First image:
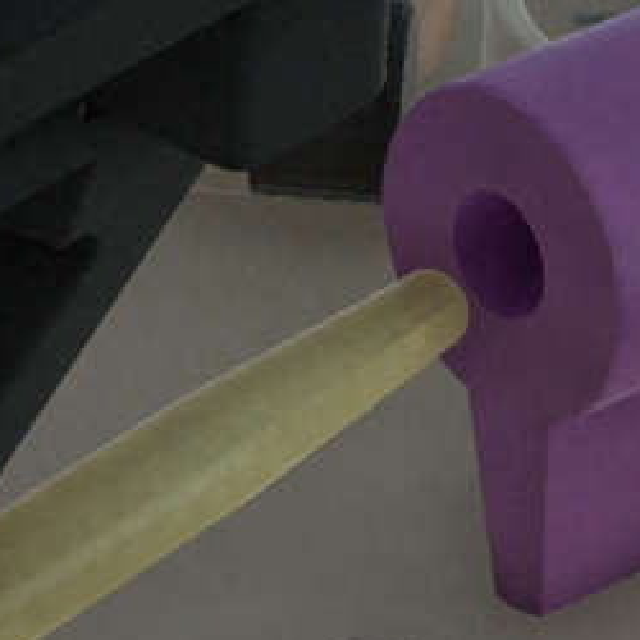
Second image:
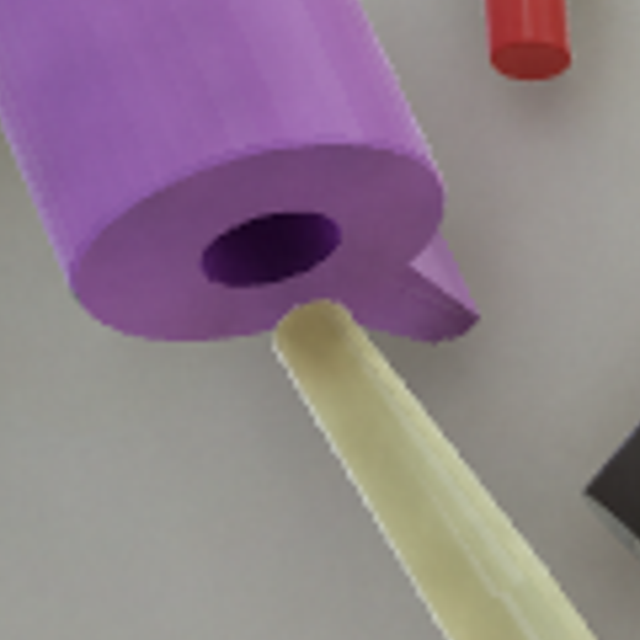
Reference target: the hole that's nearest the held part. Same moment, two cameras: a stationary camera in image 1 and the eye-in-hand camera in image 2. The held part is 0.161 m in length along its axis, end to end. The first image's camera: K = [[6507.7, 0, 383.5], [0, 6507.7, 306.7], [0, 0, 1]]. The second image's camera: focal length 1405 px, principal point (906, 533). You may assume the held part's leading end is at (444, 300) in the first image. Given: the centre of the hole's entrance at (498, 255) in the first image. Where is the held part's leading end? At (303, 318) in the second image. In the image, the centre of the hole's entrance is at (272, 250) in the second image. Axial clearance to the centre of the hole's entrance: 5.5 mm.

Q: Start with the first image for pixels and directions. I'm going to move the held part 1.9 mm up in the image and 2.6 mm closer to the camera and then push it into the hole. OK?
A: Not yet. Swing the held part's tail end 8 degrees up in the image and 6 degrees farther from the camera, pivoting on its leading end. Then make that move, and slide it straight in.
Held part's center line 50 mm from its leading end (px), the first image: (76, 547)
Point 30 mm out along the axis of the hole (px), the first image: (241, 362)
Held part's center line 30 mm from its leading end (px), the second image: (491, 585)
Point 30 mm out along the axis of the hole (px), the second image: (405, 551)
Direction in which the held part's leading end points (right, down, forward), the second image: [-0.59, -0.80, 0.09]
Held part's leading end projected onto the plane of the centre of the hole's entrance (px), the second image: (279, 265)
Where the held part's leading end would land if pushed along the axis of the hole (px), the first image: (490, 281)
